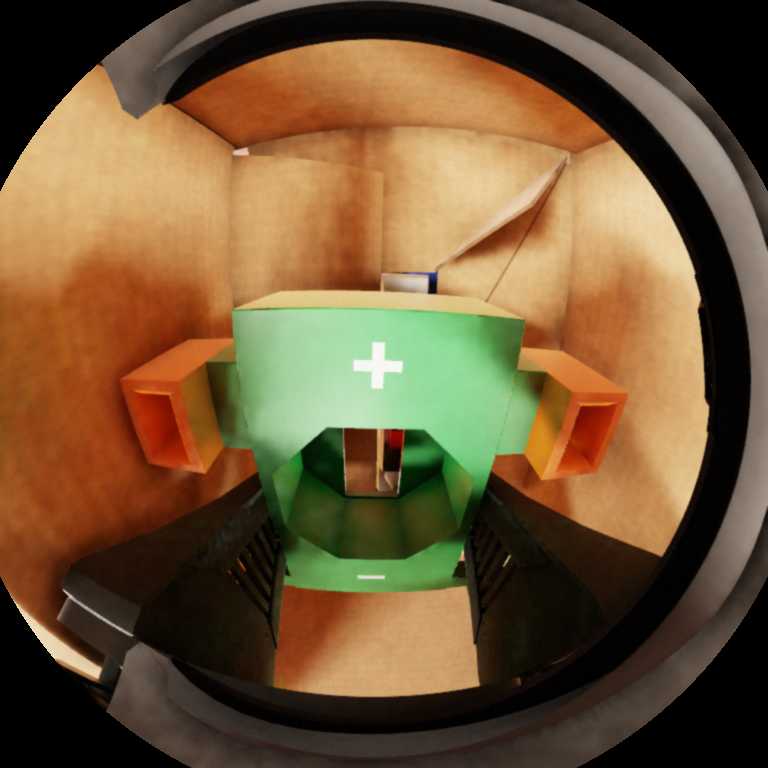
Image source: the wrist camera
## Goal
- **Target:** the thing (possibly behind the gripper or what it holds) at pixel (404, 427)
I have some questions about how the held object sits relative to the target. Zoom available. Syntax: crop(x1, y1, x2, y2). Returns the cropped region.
crop(190, 180, 600, 590)
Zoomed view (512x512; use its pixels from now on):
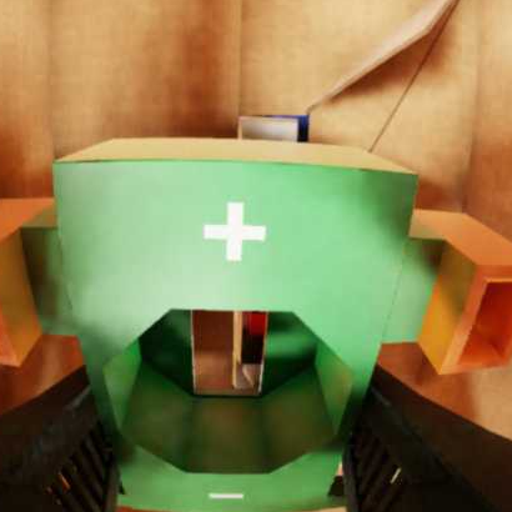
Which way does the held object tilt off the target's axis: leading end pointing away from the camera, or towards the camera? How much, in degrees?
1° towards
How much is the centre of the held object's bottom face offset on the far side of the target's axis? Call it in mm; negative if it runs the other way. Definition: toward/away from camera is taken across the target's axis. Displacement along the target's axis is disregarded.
3
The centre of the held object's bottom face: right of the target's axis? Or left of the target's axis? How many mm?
11 mm left
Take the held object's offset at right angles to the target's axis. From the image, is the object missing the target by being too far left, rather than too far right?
Yes
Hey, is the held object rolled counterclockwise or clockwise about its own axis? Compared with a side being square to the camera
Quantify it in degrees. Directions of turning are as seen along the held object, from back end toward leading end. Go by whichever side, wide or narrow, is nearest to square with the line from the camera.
1° clockwise
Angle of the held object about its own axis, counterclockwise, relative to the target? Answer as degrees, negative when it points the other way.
-1
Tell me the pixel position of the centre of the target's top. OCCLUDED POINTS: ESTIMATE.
(267, 308)
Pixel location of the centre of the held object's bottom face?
(228, 325)
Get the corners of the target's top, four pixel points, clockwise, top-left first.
(242, 237), (301, 239), (287, 365), (238, 365)
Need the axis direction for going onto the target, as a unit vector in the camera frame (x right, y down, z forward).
[-0.02, -0.39, 0.92]
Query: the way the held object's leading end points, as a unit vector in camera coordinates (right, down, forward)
[-0.03, -0.40, 0.92]
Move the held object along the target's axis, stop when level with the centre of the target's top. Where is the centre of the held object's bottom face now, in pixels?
(229, 318)
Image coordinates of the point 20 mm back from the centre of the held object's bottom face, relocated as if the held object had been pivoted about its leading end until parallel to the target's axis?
(227, 372)
